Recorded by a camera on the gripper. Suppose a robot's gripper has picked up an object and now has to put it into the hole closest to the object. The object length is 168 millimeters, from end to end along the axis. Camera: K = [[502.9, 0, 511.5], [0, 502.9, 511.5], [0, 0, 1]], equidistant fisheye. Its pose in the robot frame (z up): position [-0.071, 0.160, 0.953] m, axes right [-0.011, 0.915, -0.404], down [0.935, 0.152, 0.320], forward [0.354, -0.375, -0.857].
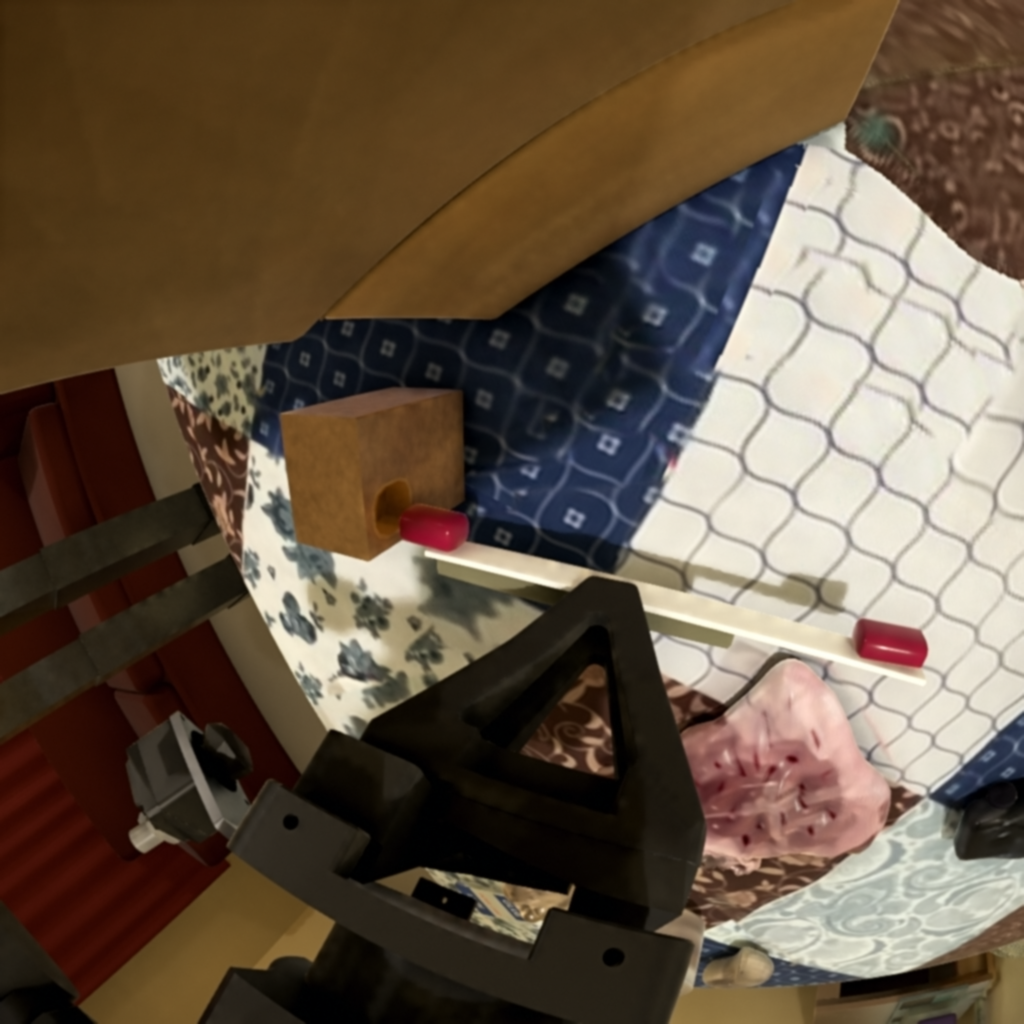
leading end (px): (408, 520)
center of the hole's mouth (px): (393, 508)
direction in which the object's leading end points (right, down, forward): [-0.91, -0.21, 0.36]
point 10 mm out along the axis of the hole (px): (418, 512)
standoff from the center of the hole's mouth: 4.1 mm
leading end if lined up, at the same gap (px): (403, 509)
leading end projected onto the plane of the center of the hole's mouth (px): (398, 518)
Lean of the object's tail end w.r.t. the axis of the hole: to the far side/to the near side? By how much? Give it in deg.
1° to the far side
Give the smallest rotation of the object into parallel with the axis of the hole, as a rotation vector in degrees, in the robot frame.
[-1, 0, 3]
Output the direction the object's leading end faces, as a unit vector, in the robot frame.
[-0.06, -1.00, -0.01]
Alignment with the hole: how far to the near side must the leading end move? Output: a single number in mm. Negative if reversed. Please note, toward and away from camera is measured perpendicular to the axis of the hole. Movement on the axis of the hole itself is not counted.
4.3
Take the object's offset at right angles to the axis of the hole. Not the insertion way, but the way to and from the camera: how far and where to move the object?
4.3 mm closer to the camera
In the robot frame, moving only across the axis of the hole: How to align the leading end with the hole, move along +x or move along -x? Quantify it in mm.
4.8 mm -x
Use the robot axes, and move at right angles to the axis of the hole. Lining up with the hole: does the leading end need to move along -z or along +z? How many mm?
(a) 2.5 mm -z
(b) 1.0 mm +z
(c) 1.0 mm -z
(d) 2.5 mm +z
d
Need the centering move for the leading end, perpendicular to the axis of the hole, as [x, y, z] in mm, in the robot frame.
[-4.8, 0.0, 2.5]
